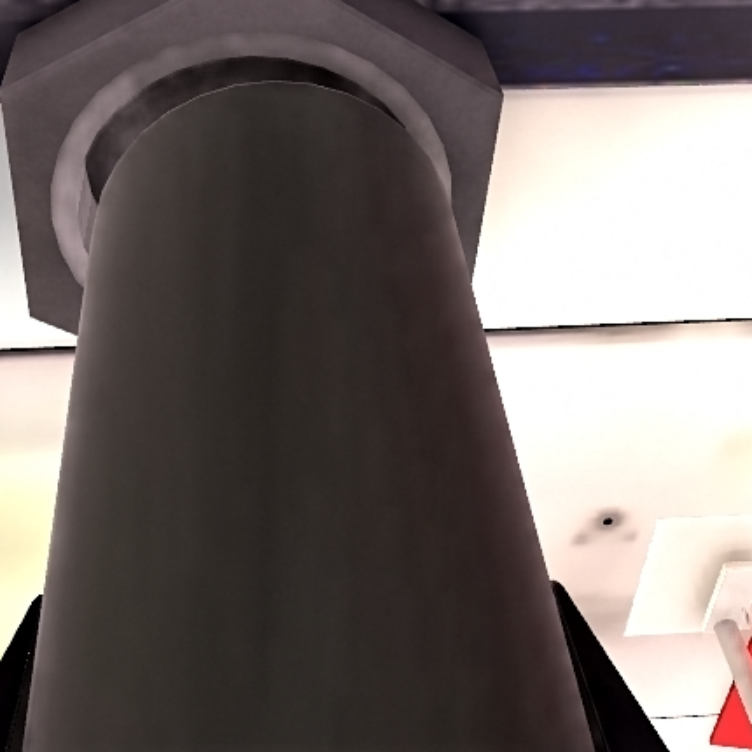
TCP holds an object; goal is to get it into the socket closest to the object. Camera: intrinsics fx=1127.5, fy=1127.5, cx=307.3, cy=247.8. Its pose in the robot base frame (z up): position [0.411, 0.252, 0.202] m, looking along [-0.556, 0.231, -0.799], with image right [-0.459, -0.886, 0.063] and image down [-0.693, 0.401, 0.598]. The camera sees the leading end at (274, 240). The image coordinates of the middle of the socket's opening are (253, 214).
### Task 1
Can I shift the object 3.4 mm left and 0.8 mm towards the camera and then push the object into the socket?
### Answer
No. Tilt the object's rear end 5° away from the camera, pivoting on its leading end. Then make that move, and guide it straight in.

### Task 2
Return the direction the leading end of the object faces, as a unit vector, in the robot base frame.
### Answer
[-0.08, 0.04, -1.00]

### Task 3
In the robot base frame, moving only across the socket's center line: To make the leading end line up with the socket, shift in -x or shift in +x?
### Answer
+x

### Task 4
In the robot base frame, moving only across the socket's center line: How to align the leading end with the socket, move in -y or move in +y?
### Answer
+y

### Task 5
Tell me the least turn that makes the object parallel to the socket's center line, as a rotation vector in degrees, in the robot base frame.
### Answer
[-2, -4, 0]

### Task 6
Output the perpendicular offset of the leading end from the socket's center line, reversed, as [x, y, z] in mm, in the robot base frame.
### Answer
[2.2, 2.7, 0.0]

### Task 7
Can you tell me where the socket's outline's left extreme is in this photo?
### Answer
(77, 223)

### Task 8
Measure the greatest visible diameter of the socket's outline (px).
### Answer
351 px

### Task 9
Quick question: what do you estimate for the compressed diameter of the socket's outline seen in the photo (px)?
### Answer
287 px

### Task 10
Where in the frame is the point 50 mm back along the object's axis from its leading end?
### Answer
(286, 432)

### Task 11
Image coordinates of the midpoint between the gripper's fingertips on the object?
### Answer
(298, 586)

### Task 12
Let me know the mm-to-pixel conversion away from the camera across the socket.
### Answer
4.6

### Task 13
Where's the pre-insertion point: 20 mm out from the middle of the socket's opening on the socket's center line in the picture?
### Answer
(256, 284)

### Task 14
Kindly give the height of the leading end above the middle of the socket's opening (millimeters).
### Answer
7.2 mm

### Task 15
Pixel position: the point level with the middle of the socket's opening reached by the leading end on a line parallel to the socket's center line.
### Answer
(272, 216)

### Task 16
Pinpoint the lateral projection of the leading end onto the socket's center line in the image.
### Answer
(254, 238)

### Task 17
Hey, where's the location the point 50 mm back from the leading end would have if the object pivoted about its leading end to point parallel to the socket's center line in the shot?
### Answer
(288, 454)
